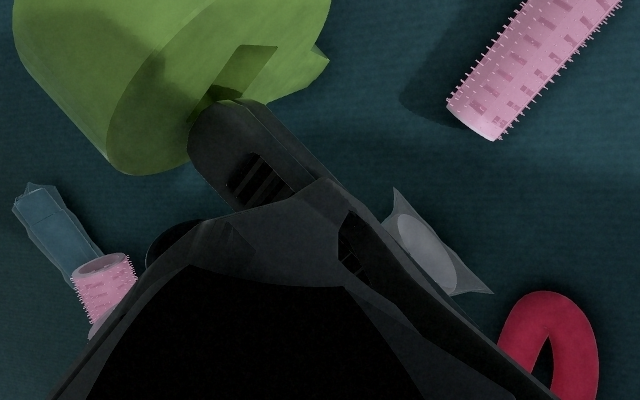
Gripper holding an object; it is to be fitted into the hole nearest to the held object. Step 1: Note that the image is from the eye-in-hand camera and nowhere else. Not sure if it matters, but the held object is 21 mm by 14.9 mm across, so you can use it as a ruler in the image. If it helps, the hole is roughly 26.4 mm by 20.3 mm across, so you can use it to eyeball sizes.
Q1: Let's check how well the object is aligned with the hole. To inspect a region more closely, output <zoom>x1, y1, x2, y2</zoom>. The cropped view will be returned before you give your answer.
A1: <zoom>40, 0, 410, 370</zoom>
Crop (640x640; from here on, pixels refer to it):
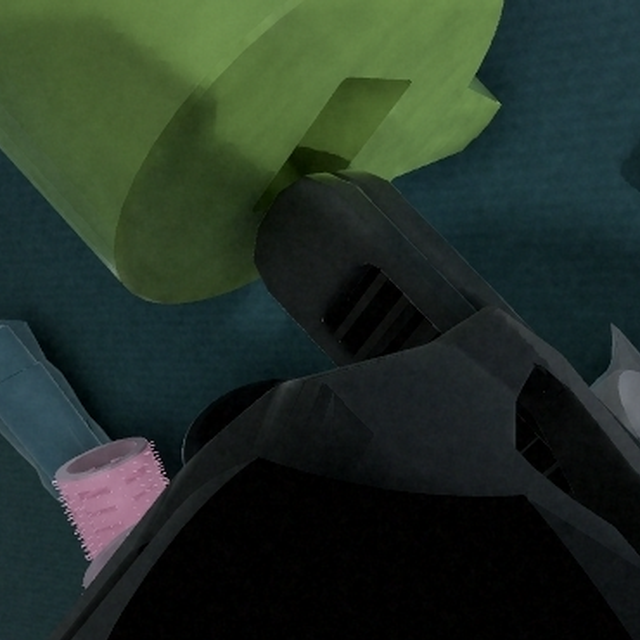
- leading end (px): [298, 203]
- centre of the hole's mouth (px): [333, 145]
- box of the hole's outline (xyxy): [249, 76, 413, 213]
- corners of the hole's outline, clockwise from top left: [345, 76], [413, 80], [324, 197], [249, 213]
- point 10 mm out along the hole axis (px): [376, 192]
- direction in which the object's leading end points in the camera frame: [-0.69, -0.72, 0.10]
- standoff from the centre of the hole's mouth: 3 mm
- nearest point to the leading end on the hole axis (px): [347, 161]
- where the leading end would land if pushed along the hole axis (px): [283, 187]

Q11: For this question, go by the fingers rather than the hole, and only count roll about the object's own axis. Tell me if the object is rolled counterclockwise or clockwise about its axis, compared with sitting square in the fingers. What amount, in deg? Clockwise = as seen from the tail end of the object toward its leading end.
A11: 7.7 degrees counterclockwise

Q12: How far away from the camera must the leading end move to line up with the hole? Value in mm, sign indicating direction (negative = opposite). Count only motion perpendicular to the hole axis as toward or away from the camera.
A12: 1

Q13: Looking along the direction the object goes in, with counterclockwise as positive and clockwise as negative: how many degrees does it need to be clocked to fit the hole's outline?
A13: -2.6°

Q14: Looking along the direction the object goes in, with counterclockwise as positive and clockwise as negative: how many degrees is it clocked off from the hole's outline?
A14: 2.6°

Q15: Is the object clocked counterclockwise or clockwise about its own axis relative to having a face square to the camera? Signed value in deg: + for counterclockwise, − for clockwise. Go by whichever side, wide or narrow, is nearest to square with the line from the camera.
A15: 34.0

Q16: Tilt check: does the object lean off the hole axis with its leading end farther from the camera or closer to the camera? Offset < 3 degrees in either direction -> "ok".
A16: farther

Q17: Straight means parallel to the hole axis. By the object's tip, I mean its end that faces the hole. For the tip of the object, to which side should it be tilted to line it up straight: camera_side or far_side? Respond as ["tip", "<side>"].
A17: ["tip", "camera_side"]
